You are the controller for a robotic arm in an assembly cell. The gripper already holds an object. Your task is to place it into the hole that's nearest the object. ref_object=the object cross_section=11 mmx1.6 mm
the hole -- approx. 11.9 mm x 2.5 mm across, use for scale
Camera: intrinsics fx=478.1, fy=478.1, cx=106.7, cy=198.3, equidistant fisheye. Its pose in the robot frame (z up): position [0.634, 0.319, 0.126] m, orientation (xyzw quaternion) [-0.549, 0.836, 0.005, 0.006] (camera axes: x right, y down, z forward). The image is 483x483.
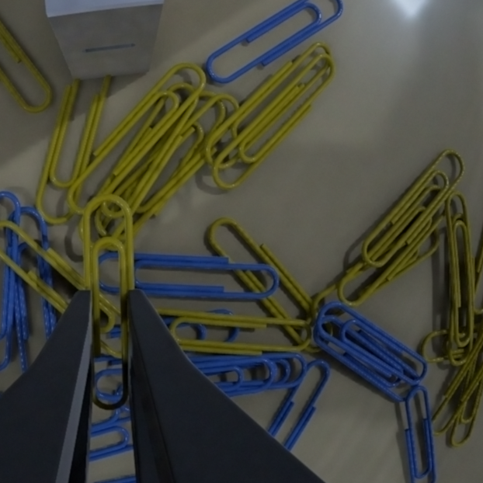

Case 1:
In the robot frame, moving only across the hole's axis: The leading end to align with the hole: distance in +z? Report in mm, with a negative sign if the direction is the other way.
3.9

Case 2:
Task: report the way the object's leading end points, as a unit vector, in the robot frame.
[0.93, -0.37, -0.01]

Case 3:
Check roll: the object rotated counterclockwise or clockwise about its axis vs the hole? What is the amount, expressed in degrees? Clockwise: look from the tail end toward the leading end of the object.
3.3° counterclockwise

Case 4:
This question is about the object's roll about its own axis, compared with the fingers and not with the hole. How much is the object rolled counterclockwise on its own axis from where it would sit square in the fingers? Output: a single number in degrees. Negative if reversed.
5.2

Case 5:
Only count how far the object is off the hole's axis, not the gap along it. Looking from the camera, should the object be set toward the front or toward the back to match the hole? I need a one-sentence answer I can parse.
It should be set toward the front.

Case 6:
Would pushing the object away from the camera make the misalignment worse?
Yes

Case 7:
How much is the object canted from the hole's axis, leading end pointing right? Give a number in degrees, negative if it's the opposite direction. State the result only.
5.0

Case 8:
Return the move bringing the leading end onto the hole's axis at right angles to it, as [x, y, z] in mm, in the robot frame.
[-1.2, -4.1, 3.9]

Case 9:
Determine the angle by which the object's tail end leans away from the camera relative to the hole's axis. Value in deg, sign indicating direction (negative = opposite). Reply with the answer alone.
-0.7

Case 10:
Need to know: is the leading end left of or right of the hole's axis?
Left

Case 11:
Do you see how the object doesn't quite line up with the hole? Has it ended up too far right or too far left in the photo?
It's ended up too far left.
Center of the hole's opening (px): x=108, y=48
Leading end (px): x=106, y=193
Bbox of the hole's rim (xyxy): [81, 43, 135, 52]
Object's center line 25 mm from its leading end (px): x=109, y=306
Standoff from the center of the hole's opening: 31.5 mm
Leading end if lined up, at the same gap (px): x=126, y=191
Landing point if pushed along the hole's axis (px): x=90, y=55
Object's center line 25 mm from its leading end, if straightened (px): x=119, y=305
